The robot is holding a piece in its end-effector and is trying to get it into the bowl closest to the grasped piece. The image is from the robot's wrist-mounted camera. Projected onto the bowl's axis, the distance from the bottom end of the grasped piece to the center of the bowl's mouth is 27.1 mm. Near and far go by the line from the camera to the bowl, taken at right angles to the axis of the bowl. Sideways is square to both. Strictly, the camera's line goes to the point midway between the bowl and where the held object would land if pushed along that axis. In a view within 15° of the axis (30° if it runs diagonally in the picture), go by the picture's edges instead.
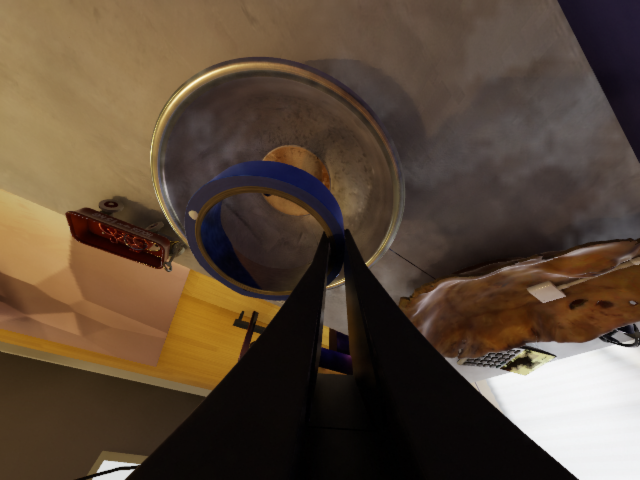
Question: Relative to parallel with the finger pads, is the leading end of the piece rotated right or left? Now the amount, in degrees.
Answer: 0 degrees

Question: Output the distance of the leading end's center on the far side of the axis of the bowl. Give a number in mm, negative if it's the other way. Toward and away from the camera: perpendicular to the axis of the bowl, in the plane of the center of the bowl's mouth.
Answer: -7.4
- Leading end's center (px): [275, 230]
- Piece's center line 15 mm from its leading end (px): [270, 243]
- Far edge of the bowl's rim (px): [255, 284]
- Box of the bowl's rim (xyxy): [160, 71, 397, 290]
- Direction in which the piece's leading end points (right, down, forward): [0.05, -0.60, 0.80]
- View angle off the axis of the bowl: 34 degrees
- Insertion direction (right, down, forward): [0.05, -0.61, 0.79]
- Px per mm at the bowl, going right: 1.2
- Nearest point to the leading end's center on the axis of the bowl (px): [273, 238]
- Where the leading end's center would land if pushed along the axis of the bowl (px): [283, 211]
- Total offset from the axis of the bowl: 7.5 mm
